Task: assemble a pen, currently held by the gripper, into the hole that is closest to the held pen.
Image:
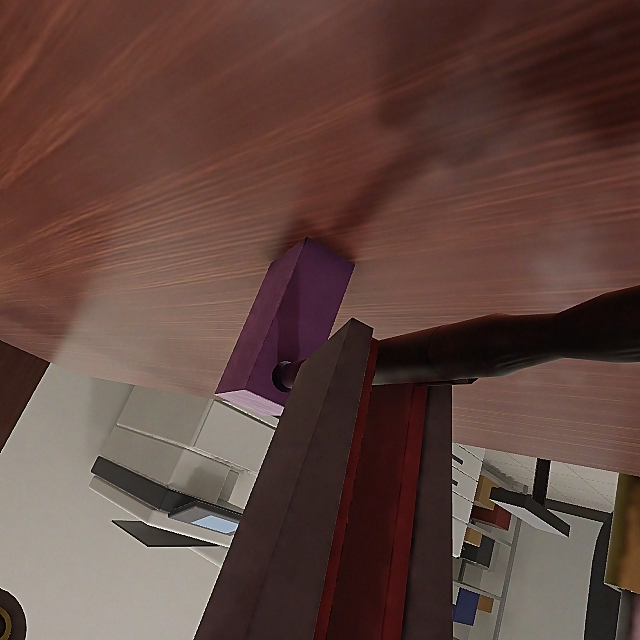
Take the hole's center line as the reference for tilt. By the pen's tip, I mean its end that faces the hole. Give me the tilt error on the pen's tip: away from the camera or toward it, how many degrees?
Away from the camera, 6°
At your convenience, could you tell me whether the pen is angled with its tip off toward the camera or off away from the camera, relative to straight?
Away
